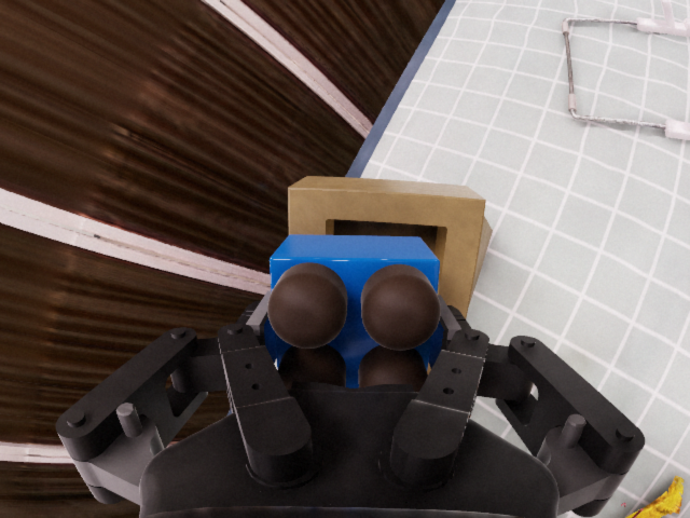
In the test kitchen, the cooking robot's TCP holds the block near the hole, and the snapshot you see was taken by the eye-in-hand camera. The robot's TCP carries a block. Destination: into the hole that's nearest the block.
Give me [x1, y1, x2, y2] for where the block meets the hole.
[270, 140, 530, 400]
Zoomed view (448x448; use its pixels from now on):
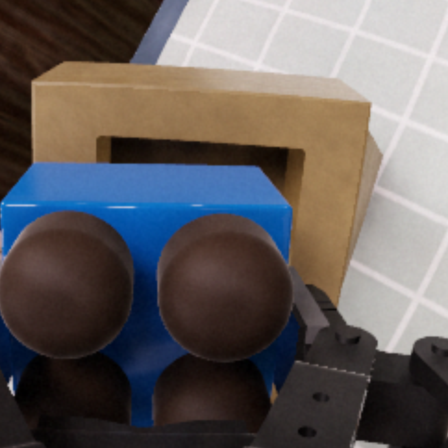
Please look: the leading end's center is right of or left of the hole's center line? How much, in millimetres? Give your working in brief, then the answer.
Leading end at (144, 271), hole at (194, 239)
Gap along the axis ≈ 23.2 mm
Pushed straight in, it lands at (151, 237)
Its miss has a component of 43.4 px left
Scale that way ≈ 3.17 px/mm
Offset = 43.4 / 3.17 = 13.7 mm
Answer: Left, 13.7 mm
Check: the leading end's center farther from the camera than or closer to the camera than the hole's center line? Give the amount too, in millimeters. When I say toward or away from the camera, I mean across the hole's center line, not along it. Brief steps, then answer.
Leading end at (144, 271), hole at (194, 239)
Gap along the axis ≈ 23.2 mm
Pushed straight in, it lands at (151, 237)
Its miss has a component of 3.9 px farther from the camera
Scale that way ≈ 2.91 px/mm
Offset = 3.9 / 2.91 = 1.3 mm
Answer: Farther, 1.3 mm
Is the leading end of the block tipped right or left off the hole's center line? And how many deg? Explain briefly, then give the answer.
Leading end at (144, 271)
50 mm back along its center line: (143, 365)
If it were straight, that would be at (122, 381)
The difference has a component of 19.8 px right
At about 4.86 px/mm, that's 19.8 / 4.86 = 4.1 mm
Its rear end leans asin(4.1 / 50) = 5° that way, so its leading end points left
Answer: Left, 5 deg
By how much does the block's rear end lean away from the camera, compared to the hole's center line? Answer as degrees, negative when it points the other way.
-5
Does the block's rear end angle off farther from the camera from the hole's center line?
No
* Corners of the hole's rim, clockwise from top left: (96, 135), (305, 149), (279, 329), (95, 316)
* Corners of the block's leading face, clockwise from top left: (31, 162), (261, 166), (243, 366), (40, 362)
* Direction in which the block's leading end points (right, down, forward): [0.03, -0.28, 0.96]
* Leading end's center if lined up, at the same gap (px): (193, 273)
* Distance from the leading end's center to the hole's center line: 13.7 mm
